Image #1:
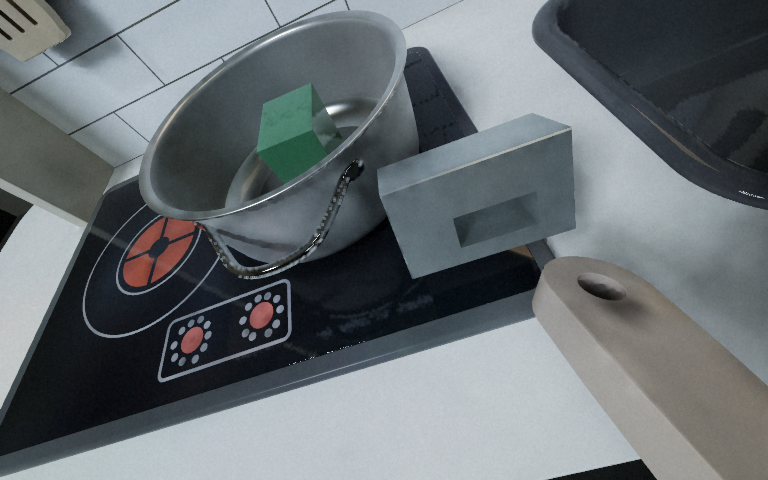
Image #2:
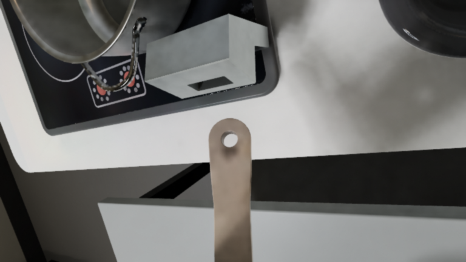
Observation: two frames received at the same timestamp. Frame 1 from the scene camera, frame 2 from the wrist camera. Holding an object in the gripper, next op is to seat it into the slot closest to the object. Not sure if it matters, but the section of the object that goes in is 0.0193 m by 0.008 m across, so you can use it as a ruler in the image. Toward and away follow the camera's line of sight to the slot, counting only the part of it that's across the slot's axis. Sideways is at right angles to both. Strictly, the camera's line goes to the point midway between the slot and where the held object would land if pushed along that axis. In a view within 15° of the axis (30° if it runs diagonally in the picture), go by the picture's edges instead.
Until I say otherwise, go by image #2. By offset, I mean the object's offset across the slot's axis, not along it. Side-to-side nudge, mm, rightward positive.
-9 mm
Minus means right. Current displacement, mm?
-9 mm
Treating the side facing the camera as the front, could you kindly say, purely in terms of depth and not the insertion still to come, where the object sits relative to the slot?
Behind it
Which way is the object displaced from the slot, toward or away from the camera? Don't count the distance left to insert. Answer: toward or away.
away
